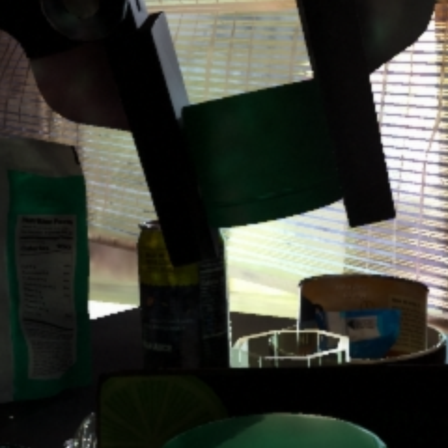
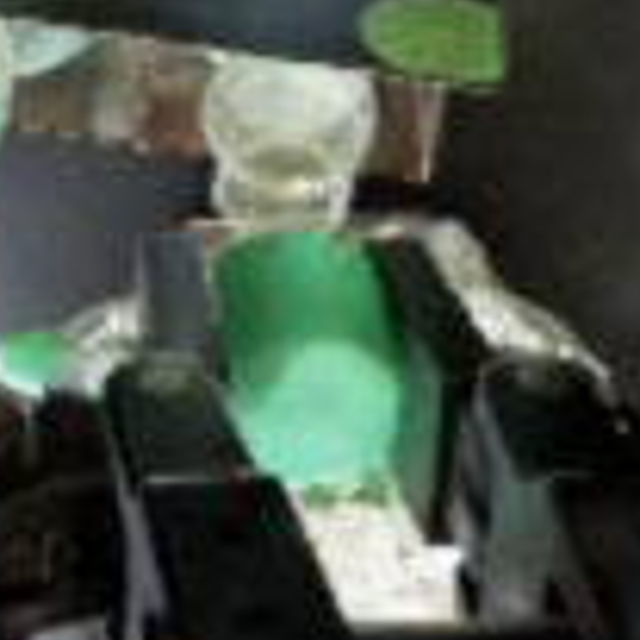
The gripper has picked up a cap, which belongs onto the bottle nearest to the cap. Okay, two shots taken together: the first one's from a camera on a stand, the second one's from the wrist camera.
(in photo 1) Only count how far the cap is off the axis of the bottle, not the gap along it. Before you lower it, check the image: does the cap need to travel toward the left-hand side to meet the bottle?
No

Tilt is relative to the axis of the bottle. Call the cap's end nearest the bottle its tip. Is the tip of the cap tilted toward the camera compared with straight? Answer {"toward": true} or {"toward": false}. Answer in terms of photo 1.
{"toward": false}

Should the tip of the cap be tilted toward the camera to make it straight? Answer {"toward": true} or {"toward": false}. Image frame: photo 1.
{"toward": true}

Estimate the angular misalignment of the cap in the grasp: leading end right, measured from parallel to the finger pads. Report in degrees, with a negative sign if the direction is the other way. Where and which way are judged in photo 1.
-1

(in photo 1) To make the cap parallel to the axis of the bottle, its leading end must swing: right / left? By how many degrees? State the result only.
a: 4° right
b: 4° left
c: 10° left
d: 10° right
c

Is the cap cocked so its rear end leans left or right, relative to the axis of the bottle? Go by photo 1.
Left
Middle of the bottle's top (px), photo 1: [290, 343]
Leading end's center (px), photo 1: [273, 210]
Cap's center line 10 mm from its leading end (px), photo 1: [261, 151]
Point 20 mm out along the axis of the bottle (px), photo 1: [285, 224]
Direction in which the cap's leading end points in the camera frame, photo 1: [0.21, 0.97, 0.13]
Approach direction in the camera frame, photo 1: [0.04, 1.00, 0.08]
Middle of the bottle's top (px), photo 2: [281, 193]
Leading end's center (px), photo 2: [285, 305]
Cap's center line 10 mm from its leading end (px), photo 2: [294, 357]
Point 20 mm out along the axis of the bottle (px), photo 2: [272, 284]
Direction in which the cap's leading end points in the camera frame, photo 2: [0.00, -0.52, 0.85]
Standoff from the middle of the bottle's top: 22.4 mm
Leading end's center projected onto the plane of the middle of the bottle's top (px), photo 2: [293, 200]
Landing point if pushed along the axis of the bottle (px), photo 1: [279, 342]

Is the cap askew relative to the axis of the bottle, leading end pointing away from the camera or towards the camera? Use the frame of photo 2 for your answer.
Away

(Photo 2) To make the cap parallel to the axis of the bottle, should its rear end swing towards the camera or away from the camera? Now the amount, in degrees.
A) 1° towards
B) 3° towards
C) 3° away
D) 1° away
C
